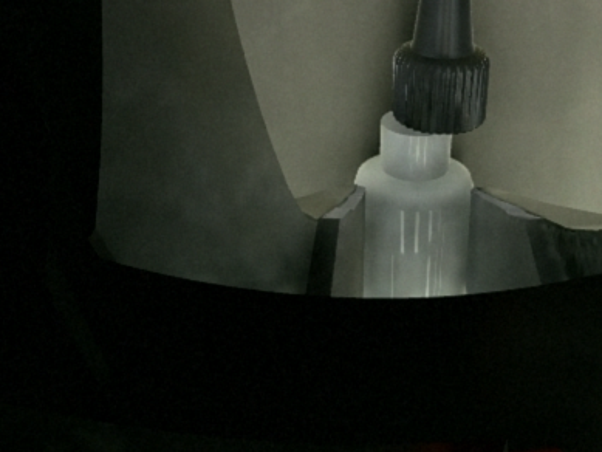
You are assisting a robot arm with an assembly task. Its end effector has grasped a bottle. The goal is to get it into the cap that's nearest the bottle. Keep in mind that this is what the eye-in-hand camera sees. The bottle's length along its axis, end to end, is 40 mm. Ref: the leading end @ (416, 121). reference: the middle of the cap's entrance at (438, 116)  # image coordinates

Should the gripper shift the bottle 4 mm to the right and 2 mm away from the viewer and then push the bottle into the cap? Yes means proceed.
Yes. It's already straight, so go ahead.
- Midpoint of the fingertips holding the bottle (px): (414, 178)
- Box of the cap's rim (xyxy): [400, 101, 476, 133]
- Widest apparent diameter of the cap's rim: 76 px
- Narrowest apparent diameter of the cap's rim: 32 px
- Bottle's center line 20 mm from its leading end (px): (412, 223)
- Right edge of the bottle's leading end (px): (452, 123)
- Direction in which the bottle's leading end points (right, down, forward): [0.04, -0.88, -0.47]
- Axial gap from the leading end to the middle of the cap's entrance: 0 mm
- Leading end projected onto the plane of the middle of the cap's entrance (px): (416, 119)
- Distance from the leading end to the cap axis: 4 mm
